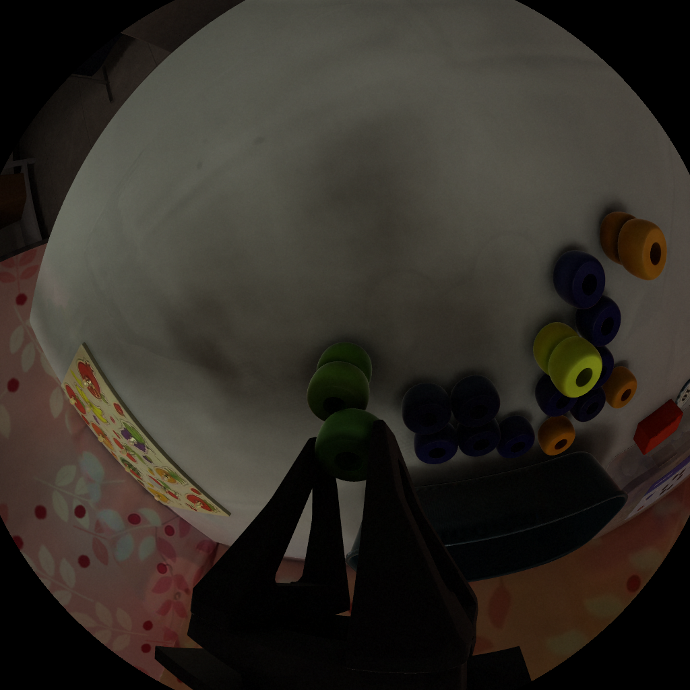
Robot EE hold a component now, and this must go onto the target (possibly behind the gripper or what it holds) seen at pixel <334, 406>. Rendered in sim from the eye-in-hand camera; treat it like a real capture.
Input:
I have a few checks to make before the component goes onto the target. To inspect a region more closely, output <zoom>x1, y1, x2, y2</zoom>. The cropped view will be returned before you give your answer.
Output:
<zoom>290, 330, 450, 490</zoom>
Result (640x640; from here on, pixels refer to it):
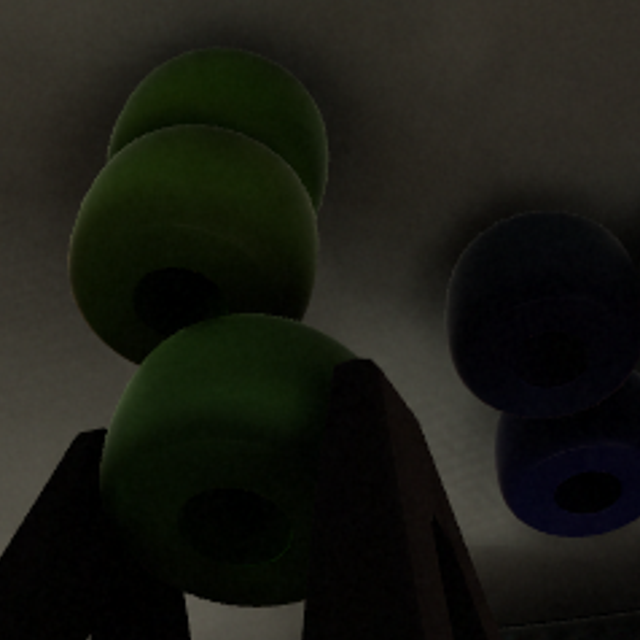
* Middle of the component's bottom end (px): (263, 405)
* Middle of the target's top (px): (180, 305)
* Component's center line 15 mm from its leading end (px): (241, 503)
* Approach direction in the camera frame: [0.16, -0.47, 0.87]
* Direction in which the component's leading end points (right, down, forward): [0.17, -0.36, 0.92]

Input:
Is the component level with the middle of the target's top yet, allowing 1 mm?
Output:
No
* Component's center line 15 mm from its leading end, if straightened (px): (243, 516)
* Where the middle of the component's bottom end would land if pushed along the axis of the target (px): (272, 350)

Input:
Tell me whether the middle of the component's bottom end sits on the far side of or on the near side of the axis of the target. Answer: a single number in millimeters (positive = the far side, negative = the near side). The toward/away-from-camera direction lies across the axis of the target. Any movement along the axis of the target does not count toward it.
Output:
3.6

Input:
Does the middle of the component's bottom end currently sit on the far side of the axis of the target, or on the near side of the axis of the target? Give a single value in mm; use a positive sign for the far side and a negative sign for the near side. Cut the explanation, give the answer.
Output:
3.6

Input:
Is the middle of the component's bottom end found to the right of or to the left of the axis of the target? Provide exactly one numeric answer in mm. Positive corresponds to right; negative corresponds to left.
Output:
11.1

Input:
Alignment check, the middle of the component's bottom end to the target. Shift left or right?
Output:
Left

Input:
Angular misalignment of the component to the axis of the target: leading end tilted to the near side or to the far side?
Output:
Far side

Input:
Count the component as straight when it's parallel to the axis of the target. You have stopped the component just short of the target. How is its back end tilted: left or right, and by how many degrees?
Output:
Left, 2.1°
